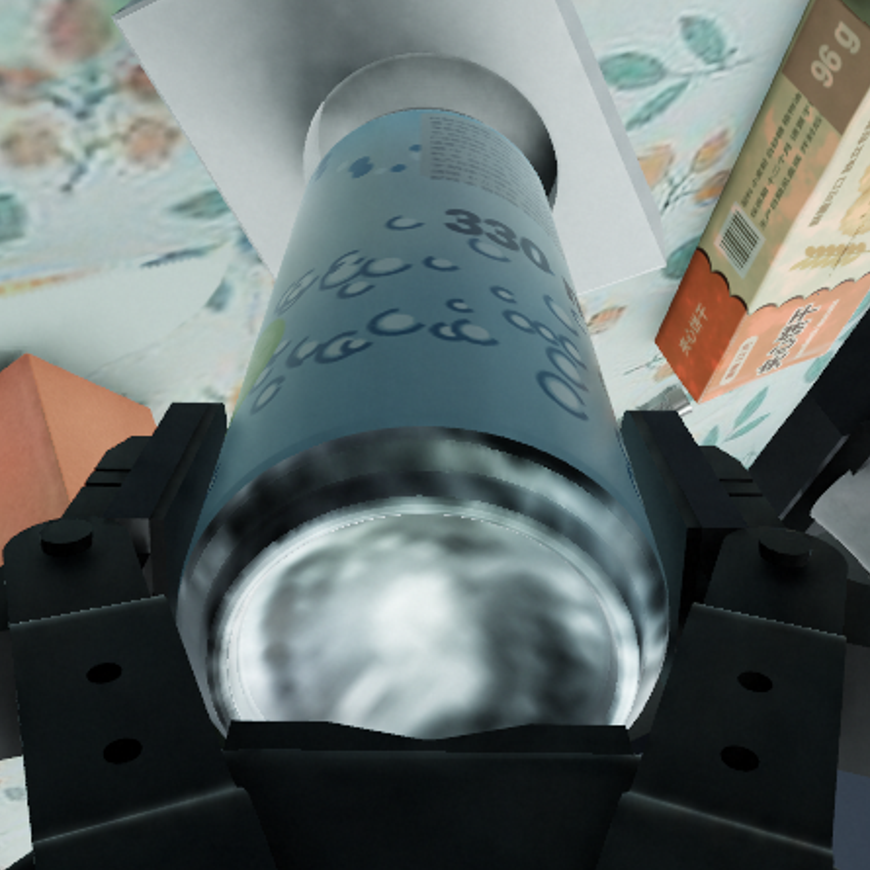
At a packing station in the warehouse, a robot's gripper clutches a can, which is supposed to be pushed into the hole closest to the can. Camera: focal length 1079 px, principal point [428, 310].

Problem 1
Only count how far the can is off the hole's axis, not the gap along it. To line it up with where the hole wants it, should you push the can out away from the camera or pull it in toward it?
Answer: Pull in
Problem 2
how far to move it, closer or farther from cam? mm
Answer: closer, 3 mm
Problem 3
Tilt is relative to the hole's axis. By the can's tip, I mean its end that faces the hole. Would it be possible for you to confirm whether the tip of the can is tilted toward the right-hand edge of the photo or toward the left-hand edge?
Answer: It is tilted toward the left-hand edge.
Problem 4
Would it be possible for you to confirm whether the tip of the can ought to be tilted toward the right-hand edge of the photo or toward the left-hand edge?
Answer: It ought to be tilted toward the right-hand edge.
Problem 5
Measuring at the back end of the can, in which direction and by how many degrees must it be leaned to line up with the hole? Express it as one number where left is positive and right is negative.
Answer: +5°
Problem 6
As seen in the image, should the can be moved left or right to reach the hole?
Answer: Left
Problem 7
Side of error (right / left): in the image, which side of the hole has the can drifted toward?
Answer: Right
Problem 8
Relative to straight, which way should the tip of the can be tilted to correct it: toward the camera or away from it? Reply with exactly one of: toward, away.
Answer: toward
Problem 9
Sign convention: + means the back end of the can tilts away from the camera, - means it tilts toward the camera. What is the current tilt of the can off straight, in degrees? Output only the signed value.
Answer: -9
